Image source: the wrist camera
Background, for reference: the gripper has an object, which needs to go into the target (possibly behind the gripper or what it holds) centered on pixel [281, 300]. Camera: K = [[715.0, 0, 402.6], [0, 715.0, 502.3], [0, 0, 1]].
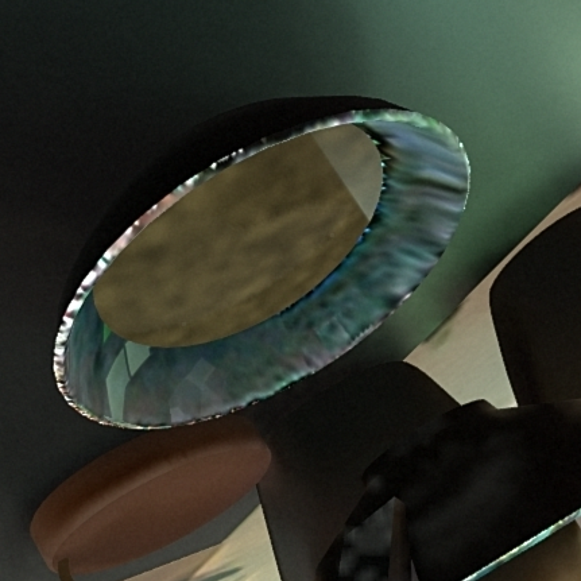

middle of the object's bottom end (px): (424, 441)
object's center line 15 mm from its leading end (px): (464, 506)
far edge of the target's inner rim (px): (326, 361)
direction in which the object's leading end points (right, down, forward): [-0.52, -0.85, 0.12]
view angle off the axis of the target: 64°
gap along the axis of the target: 36 mm
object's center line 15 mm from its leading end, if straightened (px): (465, 505)
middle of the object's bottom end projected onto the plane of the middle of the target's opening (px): (330, 296)
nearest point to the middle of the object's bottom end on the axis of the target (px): (380, 457)
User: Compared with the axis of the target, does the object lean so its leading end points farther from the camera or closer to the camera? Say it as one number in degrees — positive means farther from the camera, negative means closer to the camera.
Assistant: 0
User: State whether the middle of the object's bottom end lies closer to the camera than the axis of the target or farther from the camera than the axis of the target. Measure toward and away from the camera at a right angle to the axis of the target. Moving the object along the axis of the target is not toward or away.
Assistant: farther
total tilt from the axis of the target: 1°
